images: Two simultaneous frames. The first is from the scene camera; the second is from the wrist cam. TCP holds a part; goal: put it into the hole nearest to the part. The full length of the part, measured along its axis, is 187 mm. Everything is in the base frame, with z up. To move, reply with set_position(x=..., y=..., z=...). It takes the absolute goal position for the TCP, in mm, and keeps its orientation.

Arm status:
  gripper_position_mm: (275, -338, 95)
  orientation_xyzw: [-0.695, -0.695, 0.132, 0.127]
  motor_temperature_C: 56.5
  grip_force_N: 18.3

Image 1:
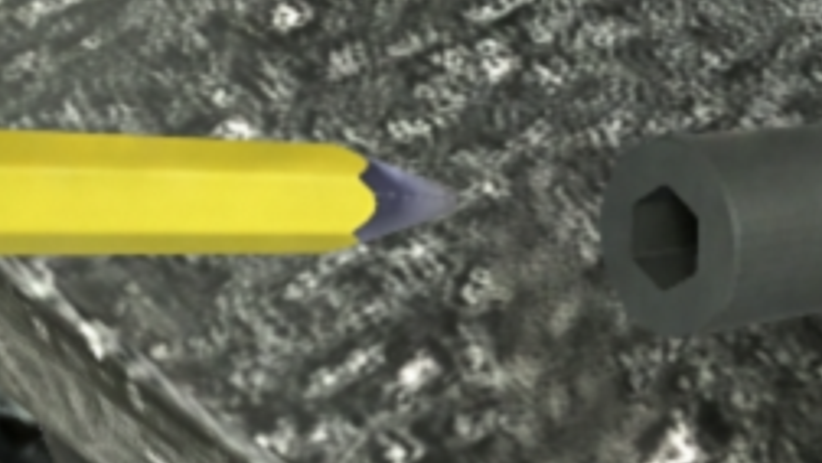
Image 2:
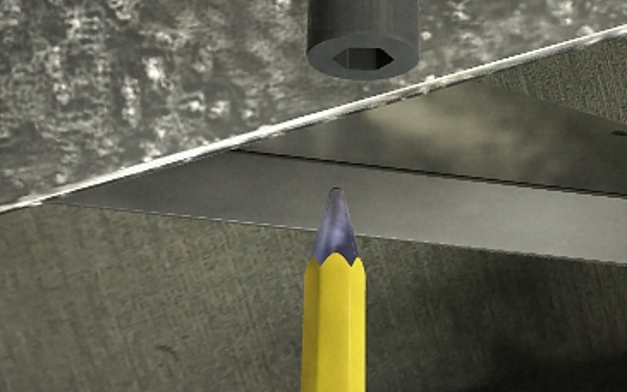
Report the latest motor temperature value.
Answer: 56.5 C
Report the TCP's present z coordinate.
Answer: 95 mm
